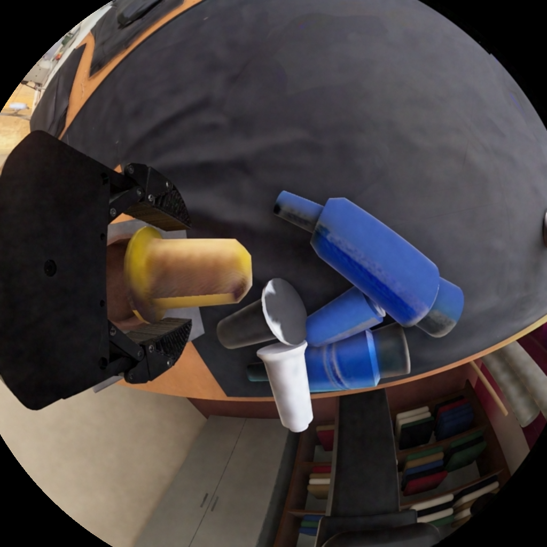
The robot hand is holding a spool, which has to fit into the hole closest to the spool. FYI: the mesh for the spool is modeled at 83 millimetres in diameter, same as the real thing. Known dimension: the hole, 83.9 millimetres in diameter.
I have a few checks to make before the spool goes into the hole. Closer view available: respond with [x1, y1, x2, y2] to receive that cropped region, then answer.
[60, 170, 290, 400]
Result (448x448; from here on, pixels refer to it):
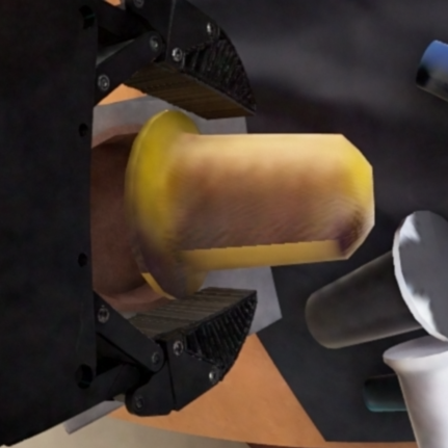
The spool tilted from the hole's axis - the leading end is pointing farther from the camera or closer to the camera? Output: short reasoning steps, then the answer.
If it were straight, the spool would be seen about 29° from end-on
It's seen about 62° from end-on
Its tail end leans 62 - 29 = 33° farther from the camera, so its leading end points closer to the camera
So: Closer
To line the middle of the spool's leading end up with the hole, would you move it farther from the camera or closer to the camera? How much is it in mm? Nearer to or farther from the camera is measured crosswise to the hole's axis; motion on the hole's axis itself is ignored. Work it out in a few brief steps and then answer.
Leading end at [175, 204], hole at [139, 218]
Gap along the axis ≈ 29.6 mm
Pushed straight in, it lands at [147, 206]
Its miss has a component of 8.3 px farther from the camera
Scale that way ≈ 1.71 px/mm
Offset = 8.3 / 1.71 = 4.9 mm
So: Closer, 4.9 mm
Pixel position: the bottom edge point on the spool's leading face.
[182, 297]
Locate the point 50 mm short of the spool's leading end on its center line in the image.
[278, 199]
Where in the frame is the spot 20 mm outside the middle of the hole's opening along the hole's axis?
[157, 217]
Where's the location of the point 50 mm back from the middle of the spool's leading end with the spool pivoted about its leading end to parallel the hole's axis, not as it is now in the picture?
[241, 200]
